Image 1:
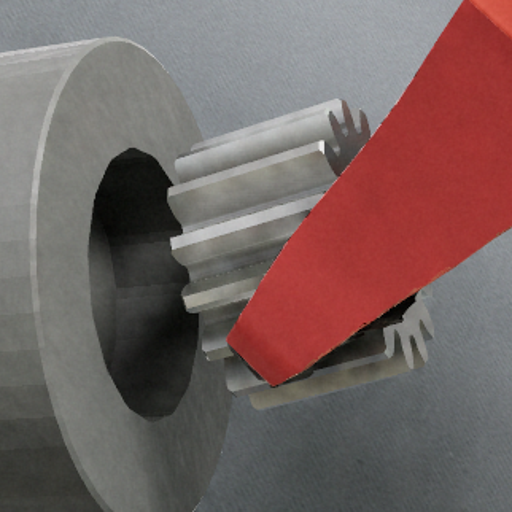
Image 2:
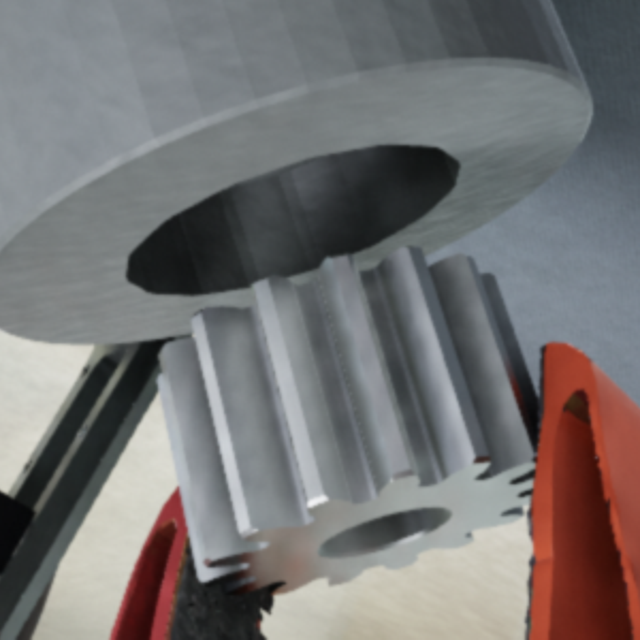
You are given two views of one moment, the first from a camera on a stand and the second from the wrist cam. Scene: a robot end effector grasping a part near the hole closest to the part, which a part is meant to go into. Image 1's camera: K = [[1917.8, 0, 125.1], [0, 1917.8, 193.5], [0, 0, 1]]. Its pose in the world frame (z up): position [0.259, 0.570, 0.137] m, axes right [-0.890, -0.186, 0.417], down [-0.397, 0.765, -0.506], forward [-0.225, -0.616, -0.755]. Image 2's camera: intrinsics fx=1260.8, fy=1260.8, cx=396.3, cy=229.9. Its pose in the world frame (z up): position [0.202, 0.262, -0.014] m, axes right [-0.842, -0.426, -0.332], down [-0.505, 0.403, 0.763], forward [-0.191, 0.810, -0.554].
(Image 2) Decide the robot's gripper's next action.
Swing the part's back end 3° right and 10° away from the camera, pivoting on its leading end. Then guide it straight in.
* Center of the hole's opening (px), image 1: (147, 284)
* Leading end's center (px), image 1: (229, 276)
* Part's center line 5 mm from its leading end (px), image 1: (259, 268)
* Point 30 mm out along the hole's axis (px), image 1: (328, 267)
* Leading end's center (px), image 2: (329, 332)
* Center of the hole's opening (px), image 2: (296, 226)
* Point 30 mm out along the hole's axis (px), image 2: (374, 456)
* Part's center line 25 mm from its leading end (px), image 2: (384, 531)
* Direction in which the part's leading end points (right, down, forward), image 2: [-0.27, -0.86, 0.44]
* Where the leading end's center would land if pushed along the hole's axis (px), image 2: (293, 227)
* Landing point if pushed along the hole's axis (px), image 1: (146, 284)

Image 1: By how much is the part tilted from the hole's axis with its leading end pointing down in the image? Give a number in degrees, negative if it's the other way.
10

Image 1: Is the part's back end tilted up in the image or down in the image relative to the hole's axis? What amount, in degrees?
Up, 10°

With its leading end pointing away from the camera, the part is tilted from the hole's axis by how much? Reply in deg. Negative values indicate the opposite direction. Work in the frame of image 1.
1

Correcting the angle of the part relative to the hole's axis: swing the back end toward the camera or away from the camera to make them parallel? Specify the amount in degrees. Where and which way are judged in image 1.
Away, 1°
